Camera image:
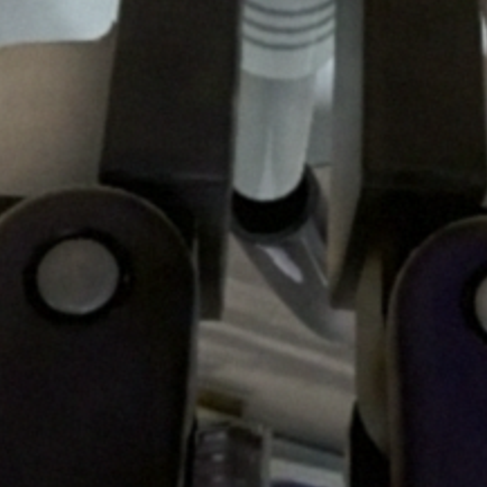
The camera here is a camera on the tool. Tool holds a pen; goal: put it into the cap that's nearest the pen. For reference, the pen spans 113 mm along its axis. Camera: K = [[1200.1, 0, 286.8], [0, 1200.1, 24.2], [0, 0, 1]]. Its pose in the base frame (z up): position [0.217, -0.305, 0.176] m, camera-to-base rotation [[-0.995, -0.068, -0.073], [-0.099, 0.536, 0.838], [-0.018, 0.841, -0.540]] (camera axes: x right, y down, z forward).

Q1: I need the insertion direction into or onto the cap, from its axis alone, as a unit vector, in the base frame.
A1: [-0.35, 0.94, 0.01]
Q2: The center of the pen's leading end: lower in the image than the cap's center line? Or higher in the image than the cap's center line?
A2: lower
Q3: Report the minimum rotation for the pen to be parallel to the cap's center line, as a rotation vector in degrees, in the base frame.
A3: [-3, -1, 19]
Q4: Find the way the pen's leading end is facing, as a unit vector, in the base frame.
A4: [-0.03, 1.00, 0.07]
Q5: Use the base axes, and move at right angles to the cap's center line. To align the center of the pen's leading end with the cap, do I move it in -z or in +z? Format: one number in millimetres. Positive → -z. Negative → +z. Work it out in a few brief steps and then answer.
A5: Move right ≈ -2.6 mm, along [-0.94, -0.35, -0.02]
Move down in the image ≈ -1.7 mm, along [-0.02, -0.02, 1.00]
z: -2.6 × -0.02 + -1.7 × 1.0 = -1.6 mm
=> 1.6
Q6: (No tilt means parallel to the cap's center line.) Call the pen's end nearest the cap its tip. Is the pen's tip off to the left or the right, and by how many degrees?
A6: The left, 19°
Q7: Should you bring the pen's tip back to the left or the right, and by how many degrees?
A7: The right, 19°
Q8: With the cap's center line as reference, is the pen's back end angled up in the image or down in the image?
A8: up
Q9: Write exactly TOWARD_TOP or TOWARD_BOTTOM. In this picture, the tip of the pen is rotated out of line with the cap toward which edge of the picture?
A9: TOWARD_BOTTOM
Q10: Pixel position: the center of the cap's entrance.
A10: (268, 195)
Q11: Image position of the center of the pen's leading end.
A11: (263, 165)
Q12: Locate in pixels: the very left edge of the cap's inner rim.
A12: (227, 199)
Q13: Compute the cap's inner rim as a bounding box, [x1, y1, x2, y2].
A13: [228, 157, 308, 234]
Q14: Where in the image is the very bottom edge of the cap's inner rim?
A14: (267, 234)
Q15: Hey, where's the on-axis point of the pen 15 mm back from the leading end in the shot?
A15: (271, 93)
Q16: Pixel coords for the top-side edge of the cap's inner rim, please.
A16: (268, 157)
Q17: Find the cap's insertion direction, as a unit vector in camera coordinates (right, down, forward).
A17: [0.25, 0.53, 0.81]
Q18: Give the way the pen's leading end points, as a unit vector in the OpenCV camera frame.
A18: [-0.07, 0.59, 0.80]
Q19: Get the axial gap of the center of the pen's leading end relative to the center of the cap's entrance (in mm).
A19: 11.2
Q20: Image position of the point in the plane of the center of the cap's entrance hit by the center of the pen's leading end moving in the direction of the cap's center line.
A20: (288, 205)
